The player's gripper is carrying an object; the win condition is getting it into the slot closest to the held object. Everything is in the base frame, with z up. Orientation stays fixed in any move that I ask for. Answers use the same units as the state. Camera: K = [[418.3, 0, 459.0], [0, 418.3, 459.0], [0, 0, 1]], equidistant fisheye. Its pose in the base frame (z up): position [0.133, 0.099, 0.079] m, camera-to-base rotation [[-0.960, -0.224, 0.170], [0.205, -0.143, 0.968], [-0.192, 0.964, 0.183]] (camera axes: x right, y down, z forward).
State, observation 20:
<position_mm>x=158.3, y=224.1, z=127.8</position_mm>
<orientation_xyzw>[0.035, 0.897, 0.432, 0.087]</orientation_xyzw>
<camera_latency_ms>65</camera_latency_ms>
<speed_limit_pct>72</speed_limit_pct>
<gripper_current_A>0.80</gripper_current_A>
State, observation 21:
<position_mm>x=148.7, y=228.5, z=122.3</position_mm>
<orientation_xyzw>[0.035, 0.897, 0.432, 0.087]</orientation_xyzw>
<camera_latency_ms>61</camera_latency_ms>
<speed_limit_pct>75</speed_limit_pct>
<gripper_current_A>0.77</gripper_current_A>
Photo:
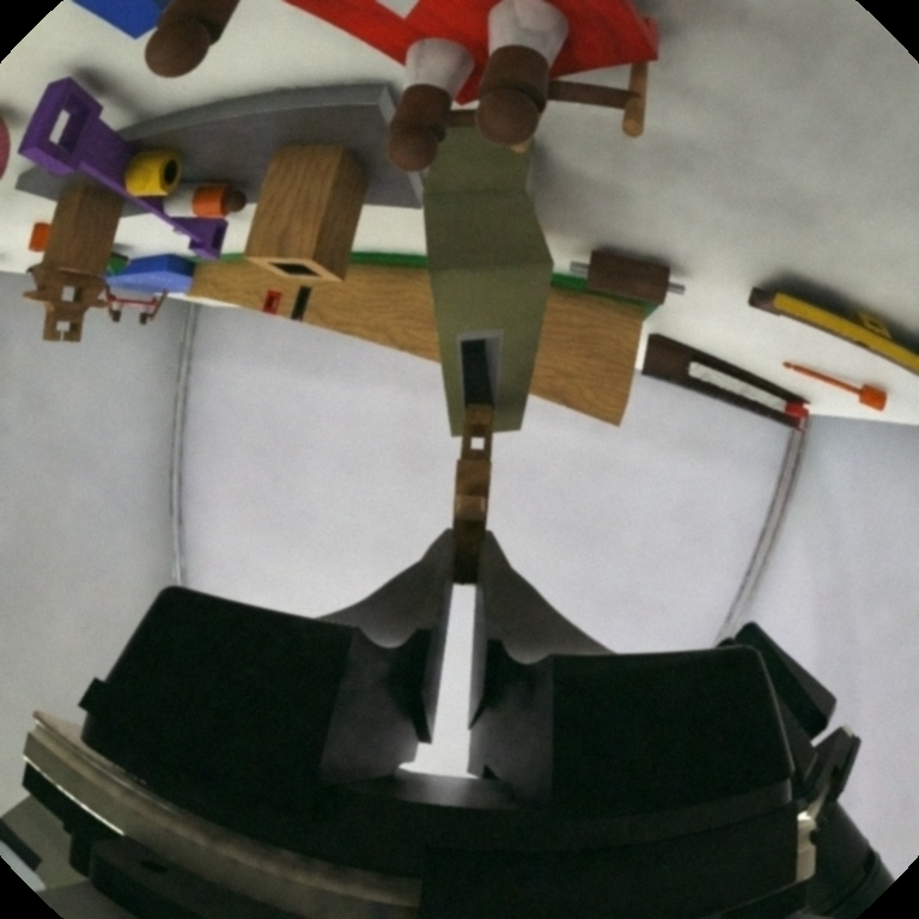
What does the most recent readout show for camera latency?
61 ms
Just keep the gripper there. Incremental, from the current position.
x=0.0, y=0.0, z=0.0
